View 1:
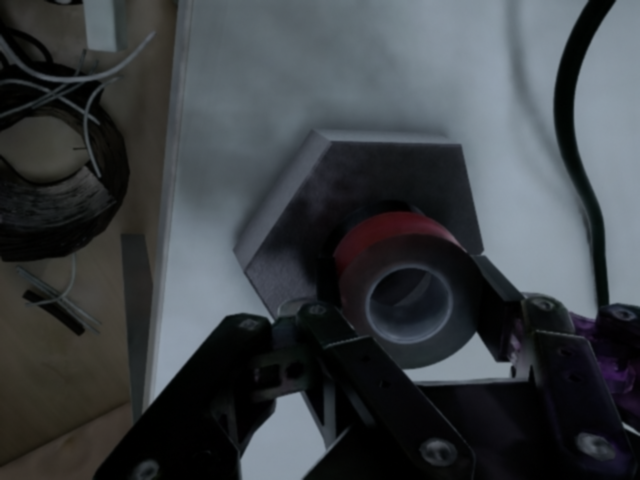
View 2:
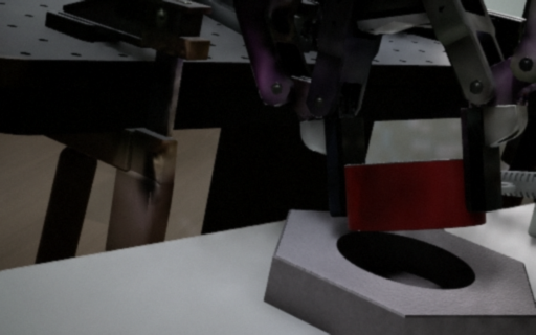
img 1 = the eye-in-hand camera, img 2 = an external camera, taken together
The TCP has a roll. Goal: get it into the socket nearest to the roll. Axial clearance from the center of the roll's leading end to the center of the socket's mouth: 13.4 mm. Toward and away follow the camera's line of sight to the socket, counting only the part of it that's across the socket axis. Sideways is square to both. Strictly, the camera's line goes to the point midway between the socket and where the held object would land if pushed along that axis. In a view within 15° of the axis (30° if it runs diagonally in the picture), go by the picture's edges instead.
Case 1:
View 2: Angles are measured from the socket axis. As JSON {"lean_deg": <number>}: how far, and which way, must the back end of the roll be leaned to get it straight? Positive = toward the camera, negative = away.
{"lean_deg": 14}
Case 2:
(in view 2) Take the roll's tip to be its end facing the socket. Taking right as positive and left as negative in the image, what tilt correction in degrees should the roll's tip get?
-17°
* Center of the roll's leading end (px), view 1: [396, 274]
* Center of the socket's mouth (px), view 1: [378, 260]
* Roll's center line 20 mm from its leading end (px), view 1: [407, 298]
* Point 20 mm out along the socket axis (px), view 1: [403, 285]
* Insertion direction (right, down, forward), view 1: [-0.38, -0.43, 0.82]
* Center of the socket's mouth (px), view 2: [405, 258]
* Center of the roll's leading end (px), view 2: [416, 226]
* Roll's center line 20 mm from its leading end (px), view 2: [413, 173]
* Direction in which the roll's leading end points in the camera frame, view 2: [0.06, 1.00, -0.01]
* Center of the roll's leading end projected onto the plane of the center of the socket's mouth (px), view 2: [408, 259]
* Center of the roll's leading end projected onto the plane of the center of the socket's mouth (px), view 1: [380, 258]
